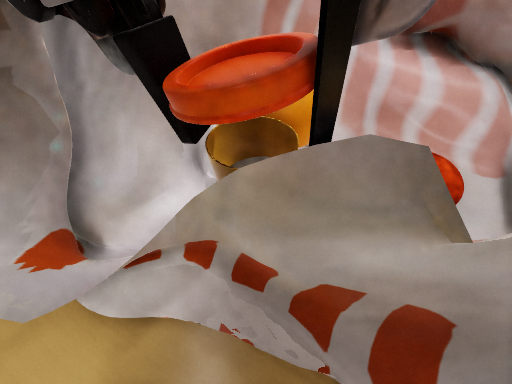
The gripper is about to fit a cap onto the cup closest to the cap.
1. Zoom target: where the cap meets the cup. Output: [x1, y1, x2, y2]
[90, 10, 320, 240]
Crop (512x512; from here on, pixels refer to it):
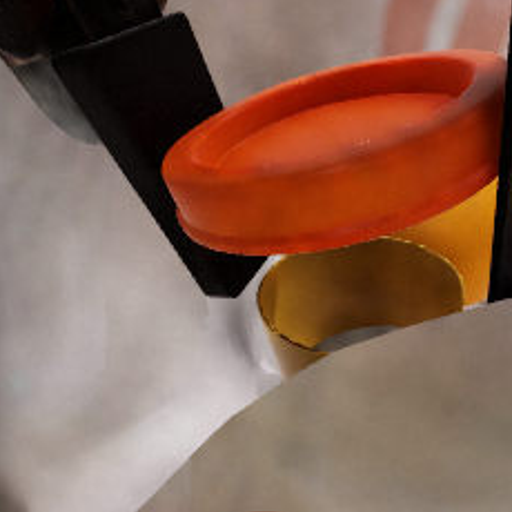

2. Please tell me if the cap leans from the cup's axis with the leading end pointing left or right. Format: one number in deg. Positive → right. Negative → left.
10.3

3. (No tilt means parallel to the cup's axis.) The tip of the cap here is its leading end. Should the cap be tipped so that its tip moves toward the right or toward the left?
Its tip should move toward the left.

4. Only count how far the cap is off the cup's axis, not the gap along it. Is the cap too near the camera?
Yes

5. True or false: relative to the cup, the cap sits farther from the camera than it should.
False

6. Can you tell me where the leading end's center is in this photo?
[340, 165]

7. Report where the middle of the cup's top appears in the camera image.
[360, 284]

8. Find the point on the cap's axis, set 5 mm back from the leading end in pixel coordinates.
[331, 127]

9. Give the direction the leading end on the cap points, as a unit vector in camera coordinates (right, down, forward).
[0.21, 0.60, 0.77]

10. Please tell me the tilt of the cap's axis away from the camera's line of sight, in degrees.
73.1°

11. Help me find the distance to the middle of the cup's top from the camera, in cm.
8.3 cm

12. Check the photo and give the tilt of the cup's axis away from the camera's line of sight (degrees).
56.9°

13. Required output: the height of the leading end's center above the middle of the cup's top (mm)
24 mm

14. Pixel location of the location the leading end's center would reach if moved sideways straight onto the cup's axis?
[352, 155]

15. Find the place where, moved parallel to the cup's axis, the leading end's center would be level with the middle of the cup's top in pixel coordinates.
[351, 297]
